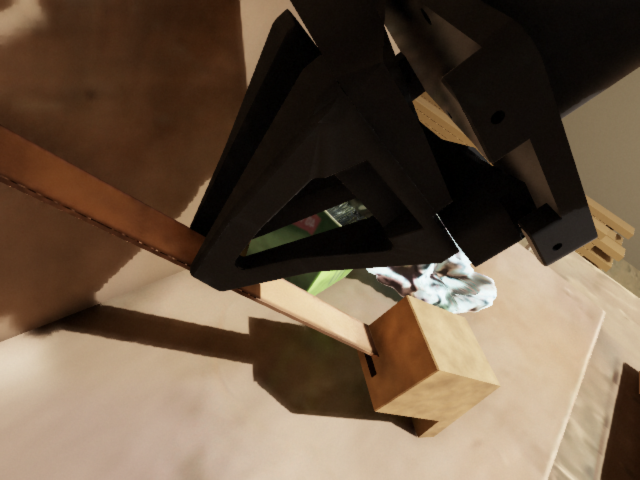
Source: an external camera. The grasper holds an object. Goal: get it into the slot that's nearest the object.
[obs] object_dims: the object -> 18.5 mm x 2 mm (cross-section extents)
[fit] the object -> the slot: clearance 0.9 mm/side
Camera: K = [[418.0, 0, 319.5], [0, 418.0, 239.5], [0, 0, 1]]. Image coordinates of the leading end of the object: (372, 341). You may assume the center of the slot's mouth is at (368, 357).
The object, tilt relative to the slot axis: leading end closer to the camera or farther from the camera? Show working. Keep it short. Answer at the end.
If it were straight, the object would be seen about 45° from end-on
It's seen about 39° from end-on
Its back end leans 45 - 39 = 6° closer to the camera, so its leading end points farther from the camera
Answer: Farther

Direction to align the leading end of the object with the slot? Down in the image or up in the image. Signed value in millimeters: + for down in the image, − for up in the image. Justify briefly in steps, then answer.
Leading end at (372, 341), slot at (368, 357)
Gap along the axis ≈ 3.4 mm
Pushed straight in, it lands at (377, 342)
Its miss has a component of 16.4 px up in the image
Scale that way ≈ 2.02 px/mm
Offset = 16.4 / 2.02 = 8.1 mm
Answer: +8.1

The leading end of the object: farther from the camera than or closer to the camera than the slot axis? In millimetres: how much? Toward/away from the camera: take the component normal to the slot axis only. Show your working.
Leading end at (372, 341), slot at (368, 357)
Gap along the axis ≈ 3.4 mm
Pushed straight in, it lands at (377, 342)
Its miss has a component of 5.2 px closer to the camera
Scale that way ≈ 1.42 px/mm
Offset = 5.2 / 1.42 = 3.7 mm
Answer: Closer, 3.7 mm

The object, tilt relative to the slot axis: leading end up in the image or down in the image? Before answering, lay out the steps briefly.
Leading end at (372, 341)
50 mm back along its center line: (305, 307)
If it were straight, that would be at (292, 319)
The difference has a component of 14.1 px up in the image
At about 2.36 px/mm, that's 14.1 / 2.36 = 6.0 mm
Its back end leans asin(6.0 / 50) = 7° that way, so its leading end points down in the image
Answer: Down
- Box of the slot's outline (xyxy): [360, 338, 376, 377]
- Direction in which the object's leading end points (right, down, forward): [0.65, 0.44, 0.62]
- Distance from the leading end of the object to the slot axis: 8.9 mm
